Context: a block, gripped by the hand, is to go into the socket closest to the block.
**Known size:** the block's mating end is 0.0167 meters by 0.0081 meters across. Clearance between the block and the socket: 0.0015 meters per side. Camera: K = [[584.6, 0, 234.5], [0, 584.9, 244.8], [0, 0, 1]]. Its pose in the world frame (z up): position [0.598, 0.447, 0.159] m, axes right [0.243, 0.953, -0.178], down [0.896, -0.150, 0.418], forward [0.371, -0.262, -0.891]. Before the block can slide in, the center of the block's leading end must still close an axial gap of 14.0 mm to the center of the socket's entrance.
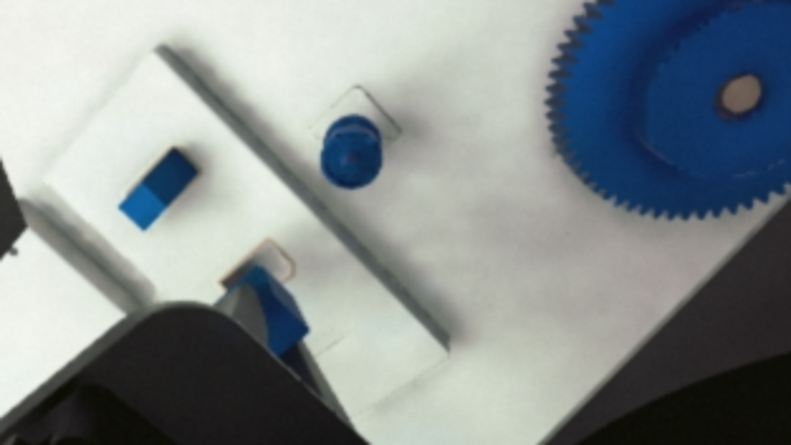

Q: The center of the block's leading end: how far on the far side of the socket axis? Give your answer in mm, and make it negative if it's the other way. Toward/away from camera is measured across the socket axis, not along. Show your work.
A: Leading end at (243, 295), socket at (258, 276)
Gap along the axis ≈ 14.0 mm
Pushed straight in, it lands at (251, 271)
Its miss has a component of 3.6 px towards the camera
Scale that way ≈ 3.12 px/mm
Offset = 3.6 / 3.12 = 1.2 mm
Answer: -1.2
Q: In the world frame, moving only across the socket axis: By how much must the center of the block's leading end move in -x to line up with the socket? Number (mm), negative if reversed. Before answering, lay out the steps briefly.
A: Move right ≈ 2.2 mm, along [0.49, 0.87, 0.00]
Move away from the camera ≈ 1.2 mm, along [0.87, -0.49, 0.00]
x: 2.2 × 0.49 + 1.2 × 0.87 = 2.1 mm
Answer: -2.1
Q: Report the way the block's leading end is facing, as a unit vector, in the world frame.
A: [0.02, -0.29, -0.96]
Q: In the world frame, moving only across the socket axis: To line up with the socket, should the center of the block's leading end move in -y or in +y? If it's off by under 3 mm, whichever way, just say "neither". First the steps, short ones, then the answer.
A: Move right ≈ 2.2 mm, along [0.49, 0.87, 0.00]
Move away from the camera ≈ 1.2 mm, along [0.87, -0.49, 0.00]
y: 2.2 × 0.87 + 1.2 × -0.49 = 1.3 mm
Answer: neither
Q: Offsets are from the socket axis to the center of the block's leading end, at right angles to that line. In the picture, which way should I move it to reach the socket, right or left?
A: right
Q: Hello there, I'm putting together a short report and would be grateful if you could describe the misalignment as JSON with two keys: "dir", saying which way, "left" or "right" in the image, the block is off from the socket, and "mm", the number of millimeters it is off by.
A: {"dir": "left", "mm": 2.2}
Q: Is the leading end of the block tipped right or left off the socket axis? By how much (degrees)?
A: left, 14°
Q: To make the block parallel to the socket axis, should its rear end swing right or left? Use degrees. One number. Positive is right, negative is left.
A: -14
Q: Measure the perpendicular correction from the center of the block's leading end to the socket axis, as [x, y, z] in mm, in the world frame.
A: [2.1, 1.4, 0.0]
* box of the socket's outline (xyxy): [222, 244, 290, 304]
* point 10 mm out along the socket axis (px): (252, 294)
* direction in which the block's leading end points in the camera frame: [-0.10, -0.34, 0.93]
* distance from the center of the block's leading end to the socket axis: 2.5 mm
